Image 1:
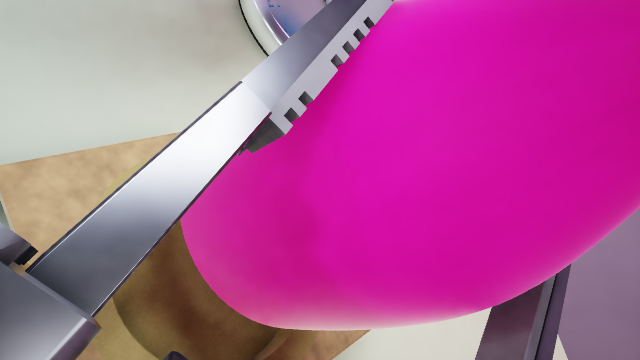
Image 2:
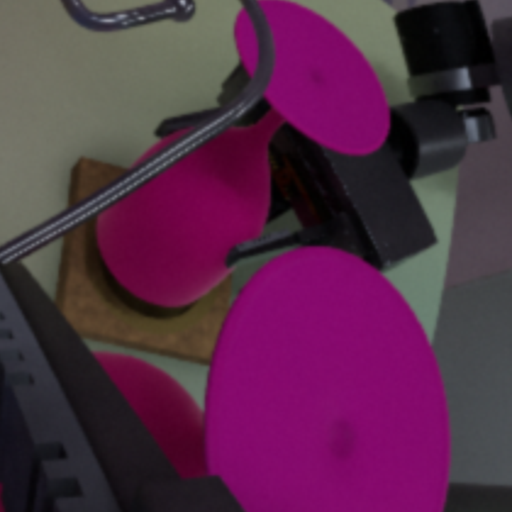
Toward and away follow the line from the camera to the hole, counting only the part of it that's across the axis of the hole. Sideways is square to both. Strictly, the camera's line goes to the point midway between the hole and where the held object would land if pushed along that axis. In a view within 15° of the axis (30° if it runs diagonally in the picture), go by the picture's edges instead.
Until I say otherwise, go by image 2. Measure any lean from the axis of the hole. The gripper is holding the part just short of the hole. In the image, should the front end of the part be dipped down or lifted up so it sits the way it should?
up
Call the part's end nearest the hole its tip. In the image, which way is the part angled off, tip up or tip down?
Tip down
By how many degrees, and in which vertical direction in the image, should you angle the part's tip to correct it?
7° up
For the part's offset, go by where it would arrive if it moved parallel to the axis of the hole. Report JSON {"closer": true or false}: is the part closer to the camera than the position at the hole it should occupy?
{"closer": true}
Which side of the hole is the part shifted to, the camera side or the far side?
The camera side, 14.3 mm.
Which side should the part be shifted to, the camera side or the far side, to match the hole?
The far side, 14.3 mm.
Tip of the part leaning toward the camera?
Yes
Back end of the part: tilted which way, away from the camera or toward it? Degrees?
Away from the camera, 6°
